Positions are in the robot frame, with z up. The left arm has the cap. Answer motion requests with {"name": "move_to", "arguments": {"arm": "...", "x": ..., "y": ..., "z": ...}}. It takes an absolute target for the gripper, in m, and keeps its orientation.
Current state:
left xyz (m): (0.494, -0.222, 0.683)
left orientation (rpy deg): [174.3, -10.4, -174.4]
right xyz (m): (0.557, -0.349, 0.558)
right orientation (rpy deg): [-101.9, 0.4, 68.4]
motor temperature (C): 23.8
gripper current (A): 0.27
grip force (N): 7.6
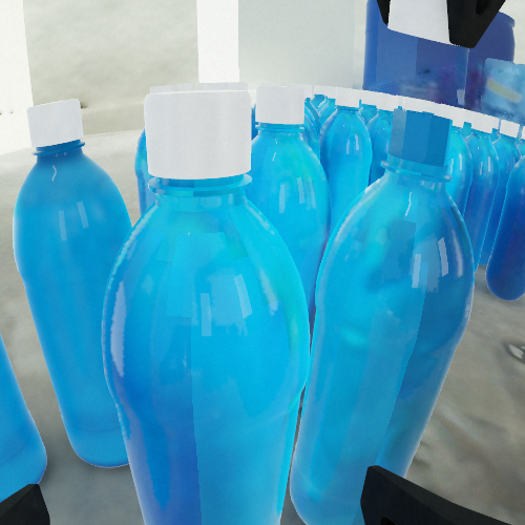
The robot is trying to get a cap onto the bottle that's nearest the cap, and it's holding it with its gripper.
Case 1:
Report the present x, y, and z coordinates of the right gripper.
(0.557, -0.349, 0.558)
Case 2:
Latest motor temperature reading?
23.8 C
